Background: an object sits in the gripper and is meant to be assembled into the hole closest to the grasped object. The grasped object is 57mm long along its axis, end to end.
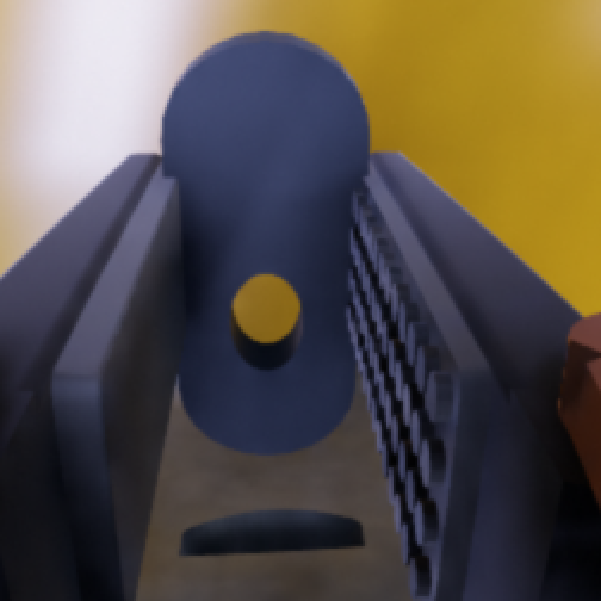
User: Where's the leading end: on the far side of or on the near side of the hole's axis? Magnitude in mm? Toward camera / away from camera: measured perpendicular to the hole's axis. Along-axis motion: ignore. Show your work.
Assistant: Leading end at [267, 441], hole at [271, 530]
Gap along the axis ≈ 16.8 mm
Pushed straight in, it lands at [274, 537]
Its miss has a component of 7.0 px to the near side
Scale that way ≈ 3.86 px/mm
Offset = 7.0 / 3.86 = 1.8 mm
So: Near side, 1.8 mm
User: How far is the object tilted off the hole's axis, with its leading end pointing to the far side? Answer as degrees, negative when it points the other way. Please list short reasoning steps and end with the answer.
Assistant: If it were straight, the object would be seen about 60° from end-on
It's seen about 50° from end-on
Its rear end leans 60 - 50 = 10° to the near side, so its leading end points to the far side
So: 10
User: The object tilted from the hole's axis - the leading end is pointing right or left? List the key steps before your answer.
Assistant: Leading end at [267, 441]
50 mm back along its center line: [266, 94]
If it were straight, that would be at [238, 81]
The difference has a component of 25.1 px right
At about 8.58 px/mm, that's 25.1 / 8.58 = 2.9 mm
Its rear end leans asin(2.9 / 50) = 3° that way, so its leading end points left
So: Left
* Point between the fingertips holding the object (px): [265, 239]
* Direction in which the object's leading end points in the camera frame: [0.01, 0.83, 0.55]
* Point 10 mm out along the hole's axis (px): [267, 475]
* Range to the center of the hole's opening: 13.3 cm
